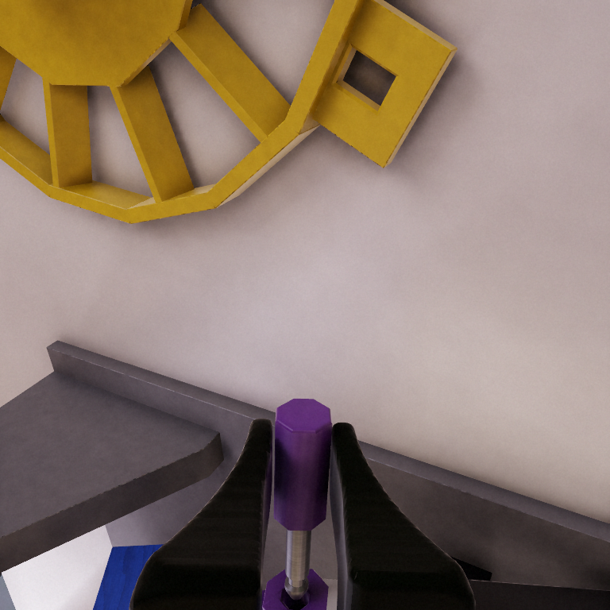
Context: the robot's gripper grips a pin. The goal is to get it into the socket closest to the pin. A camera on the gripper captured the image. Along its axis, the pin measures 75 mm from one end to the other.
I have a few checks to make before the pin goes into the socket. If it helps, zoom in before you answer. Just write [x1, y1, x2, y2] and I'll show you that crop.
[250, 510, 350, 610]
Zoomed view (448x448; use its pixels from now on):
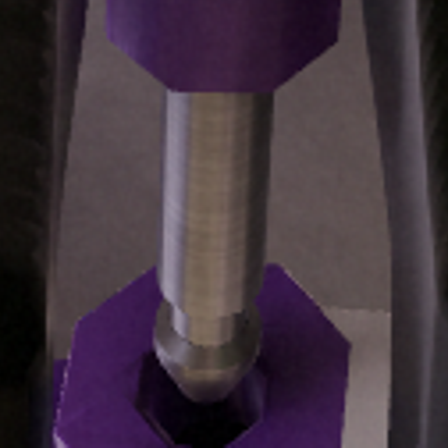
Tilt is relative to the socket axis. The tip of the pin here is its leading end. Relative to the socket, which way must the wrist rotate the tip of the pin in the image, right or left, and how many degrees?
Right, 6 degrees
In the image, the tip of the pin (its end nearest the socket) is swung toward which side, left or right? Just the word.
left
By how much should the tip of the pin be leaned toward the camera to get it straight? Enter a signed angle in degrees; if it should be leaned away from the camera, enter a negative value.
-2°
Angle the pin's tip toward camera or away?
away
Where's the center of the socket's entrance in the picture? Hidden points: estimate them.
(205, 388)
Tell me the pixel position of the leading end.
(205, 381)
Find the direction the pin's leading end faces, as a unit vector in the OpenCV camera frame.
[-0.04, 0.90, 0.43]
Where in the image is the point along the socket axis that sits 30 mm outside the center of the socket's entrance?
(178, 118)
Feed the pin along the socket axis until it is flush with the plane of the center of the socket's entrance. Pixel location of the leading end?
(206, 390)
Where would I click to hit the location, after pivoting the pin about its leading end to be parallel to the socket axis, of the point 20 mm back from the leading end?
(188, 204)
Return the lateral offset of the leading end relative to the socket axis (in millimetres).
0.2 mm
